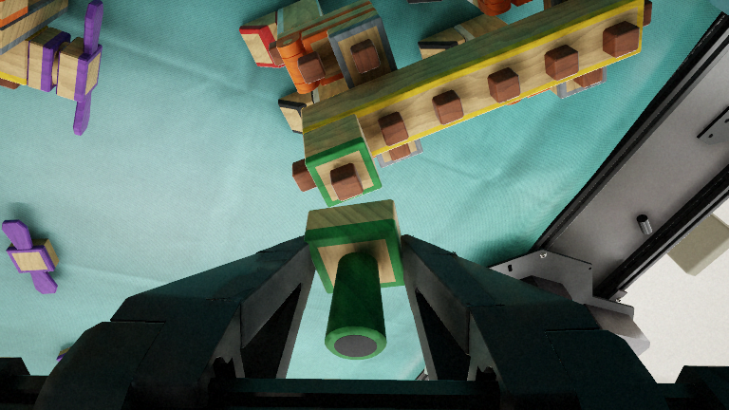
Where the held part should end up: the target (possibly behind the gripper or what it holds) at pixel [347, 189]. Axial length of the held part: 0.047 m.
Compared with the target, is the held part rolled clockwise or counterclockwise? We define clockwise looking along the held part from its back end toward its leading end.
Clockwise
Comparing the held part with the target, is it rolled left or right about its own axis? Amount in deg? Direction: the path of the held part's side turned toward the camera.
Right, 8 deg
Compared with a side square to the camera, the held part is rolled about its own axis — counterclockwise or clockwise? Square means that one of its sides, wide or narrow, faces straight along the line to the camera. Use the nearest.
Counterclockwise
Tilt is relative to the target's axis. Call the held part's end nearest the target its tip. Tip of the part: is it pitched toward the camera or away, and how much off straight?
Toward, 4°
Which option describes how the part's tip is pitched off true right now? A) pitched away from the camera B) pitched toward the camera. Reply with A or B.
B
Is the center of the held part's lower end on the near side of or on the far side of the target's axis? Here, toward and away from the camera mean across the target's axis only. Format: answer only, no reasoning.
Near side
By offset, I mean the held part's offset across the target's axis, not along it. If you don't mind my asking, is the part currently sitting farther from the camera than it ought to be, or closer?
closer
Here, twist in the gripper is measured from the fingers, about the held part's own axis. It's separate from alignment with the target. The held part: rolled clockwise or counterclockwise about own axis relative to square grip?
Counterclockwise
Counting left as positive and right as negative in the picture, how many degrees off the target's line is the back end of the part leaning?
10°
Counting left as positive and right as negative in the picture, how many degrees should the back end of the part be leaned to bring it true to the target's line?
-10°
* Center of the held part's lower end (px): (358, 232)
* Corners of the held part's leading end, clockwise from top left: (307, 208), (393, 196), (405, 254), (329, 263)
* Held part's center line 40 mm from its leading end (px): (356, 325)
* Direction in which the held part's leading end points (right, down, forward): [0.01, -0.68, 0.73]
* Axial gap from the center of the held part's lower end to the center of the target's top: 50.0 mm
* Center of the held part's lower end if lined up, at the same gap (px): (363, 260)
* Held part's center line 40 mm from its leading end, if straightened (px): (377, 317)
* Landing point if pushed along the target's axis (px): (344, 163)
